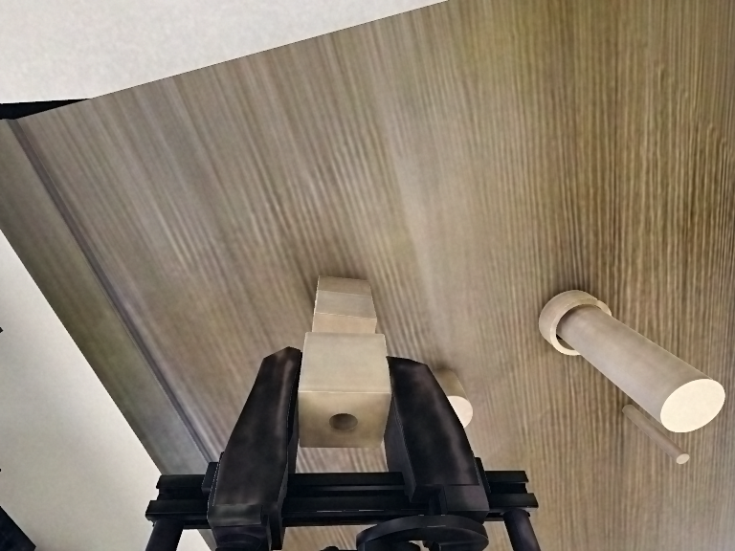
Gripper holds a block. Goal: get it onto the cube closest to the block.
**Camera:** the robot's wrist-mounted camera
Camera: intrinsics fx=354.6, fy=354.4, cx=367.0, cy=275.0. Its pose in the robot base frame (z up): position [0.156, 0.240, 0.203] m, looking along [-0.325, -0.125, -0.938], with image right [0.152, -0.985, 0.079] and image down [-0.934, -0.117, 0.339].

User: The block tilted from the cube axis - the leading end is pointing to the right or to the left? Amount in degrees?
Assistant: Right, 1°
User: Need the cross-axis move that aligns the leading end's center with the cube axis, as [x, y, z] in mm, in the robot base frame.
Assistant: [-9.6, -1.3, 0.0]
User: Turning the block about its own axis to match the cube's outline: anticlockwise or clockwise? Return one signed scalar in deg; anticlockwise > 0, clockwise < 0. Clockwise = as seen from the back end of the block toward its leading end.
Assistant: -4
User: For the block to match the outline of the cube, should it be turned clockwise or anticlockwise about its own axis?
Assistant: Clockwise
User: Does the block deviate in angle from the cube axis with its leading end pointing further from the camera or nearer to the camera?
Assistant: Nearer
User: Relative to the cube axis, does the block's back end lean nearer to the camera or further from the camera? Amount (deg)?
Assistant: Further, 14°
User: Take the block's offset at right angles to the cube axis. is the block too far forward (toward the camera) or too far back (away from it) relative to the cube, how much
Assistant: too far forward, 9.7 mm
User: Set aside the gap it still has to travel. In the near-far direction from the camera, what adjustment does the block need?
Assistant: Move it farther from the camera.
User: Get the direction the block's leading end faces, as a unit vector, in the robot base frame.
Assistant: [0.24, 0.02, -0.97]
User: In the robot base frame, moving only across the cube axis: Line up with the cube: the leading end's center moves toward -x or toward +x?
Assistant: -x
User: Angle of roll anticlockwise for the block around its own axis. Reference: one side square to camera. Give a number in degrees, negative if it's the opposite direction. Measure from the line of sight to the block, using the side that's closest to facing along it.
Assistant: -4
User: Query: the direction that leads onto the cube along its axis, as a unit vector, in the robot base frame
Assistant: [0.00, 0.00, -1.00]
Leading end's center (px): (342, 359)
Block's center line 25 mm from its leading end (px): (342, 416)
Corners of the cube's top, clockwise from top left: (314, 312), (377, 319), (367, 374), (307, 369)
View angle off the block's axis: 47°
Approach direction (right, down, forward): [-0.08, -0.34, 0.94]
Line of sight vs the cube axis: 31°
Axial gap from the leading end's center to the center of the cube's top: 27.4 mm
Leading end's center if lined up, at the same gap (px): (342, 380)
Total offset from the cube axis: 9.7 mm
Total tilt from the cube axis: 14°
